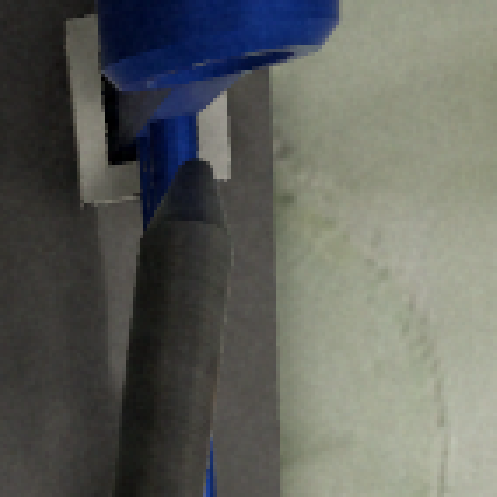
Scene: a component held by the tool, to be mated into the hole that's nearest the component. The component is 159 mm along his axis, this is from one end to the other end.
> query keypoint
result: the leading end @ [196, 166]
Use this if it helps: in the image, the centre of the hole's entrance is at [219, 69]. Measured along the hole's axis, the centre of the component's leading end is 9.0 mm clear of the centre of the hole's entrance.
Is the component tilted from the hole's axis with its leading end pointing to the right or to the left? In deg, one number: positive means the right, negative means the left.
10.1
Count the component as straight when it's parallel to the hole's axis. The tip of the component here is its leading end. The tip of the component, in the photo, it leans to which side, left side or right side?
right
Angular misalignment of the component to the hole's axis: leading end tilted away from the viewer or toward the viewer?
away
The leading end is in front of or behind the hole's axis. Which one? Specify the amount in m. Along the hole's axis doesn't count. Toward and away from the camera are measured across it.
Can't tell exactly from this view: somewhere between 0.0100 m in front and 0.0080 m behind. A closer look or another angle would help.
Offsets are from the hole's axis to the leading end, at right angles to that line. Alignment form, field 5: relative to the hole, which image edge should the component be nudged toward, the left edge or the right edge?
Right edge
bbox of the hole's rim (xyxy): [150, 53, 290, 85]
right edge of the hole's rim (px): [290, 54]
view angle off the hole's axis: 85.6 degrees
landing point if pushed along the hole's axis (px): [191, 75]
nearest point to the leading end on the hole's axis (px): [223, 161]
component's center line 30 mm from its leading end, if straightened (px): [210, 428]
